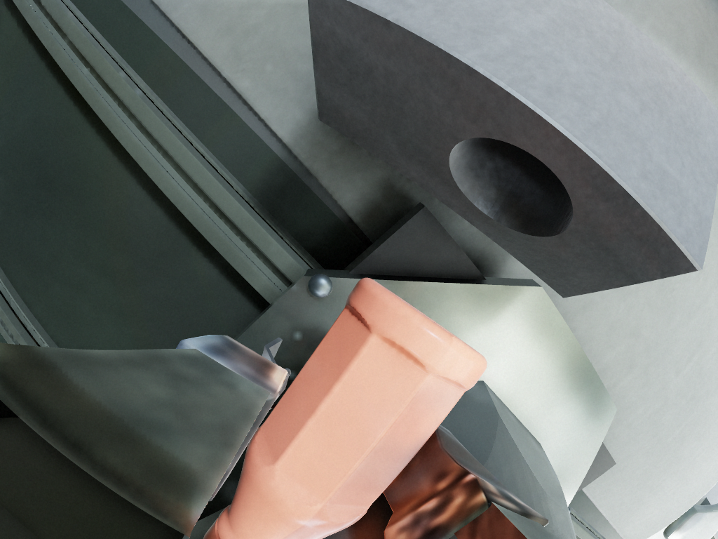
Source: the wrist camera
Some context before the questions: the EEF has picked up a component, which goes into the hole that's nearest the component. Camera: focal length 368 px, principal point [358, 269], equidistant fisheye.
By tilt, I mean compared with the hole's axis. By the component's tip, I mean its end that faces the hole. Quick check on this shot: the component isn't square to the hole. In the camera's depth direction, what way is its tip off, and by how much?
Toward the camera, 10.0°
